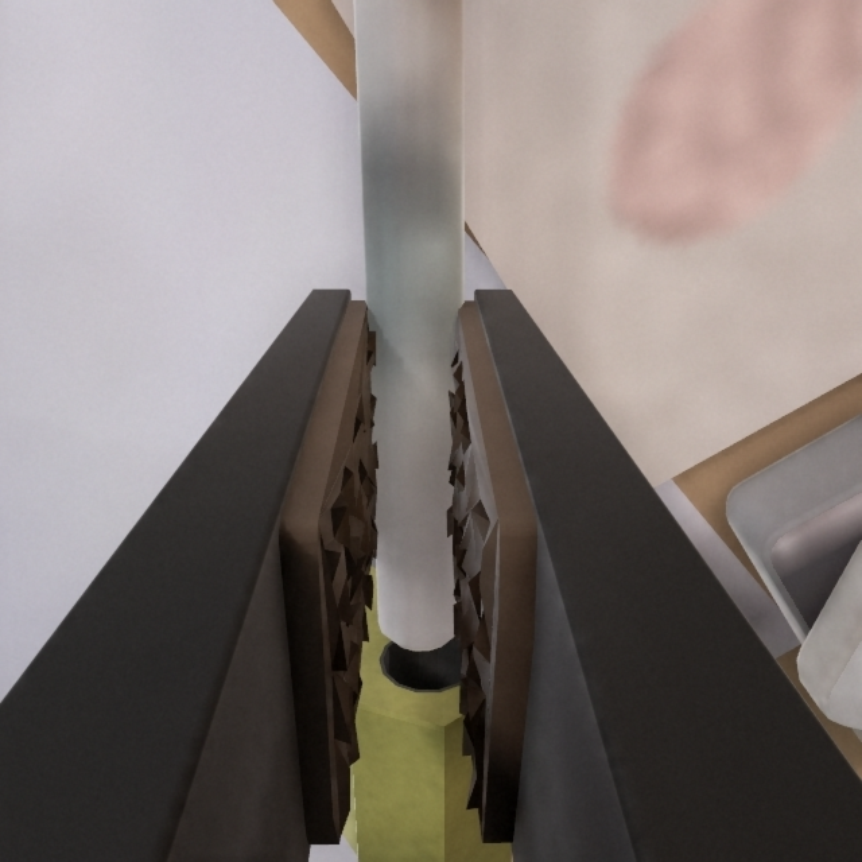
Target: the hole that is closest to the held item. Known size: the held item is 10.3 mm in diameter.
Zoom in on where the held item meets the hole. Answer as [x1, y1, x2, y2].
[140, 330, 570, 760]
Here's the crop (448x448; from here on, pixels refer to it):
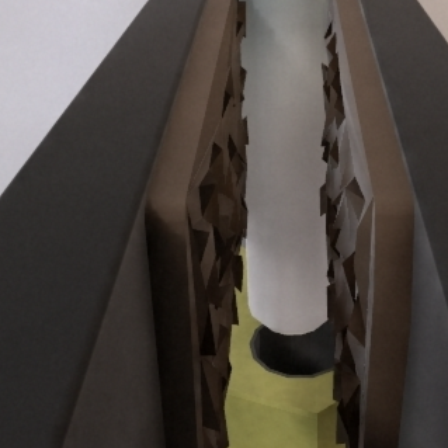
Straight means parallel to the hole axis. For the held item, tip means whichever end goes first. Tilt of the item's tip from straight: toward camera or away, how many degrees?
Toward, 4°
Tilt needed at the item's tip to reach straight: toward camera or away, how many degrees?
Away, 4°
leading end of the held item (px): [293, 319]
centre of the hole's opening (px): [300, 343]
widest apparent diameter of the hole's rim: 92 px
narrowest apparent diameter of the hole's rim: 61 px
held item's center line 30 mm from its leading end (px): [288, 65]
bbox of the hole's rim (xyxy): [254, 314, 346, 375]
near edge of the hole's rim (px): [301, 375]
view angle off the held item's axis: 57°
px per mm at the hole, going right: 8.6
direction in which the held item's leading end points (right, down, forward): [0.01, 0.96, 0.29]
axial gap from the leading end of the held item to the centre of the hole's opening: 3.5 mm
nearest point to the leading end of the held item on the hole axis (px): [300, 318]
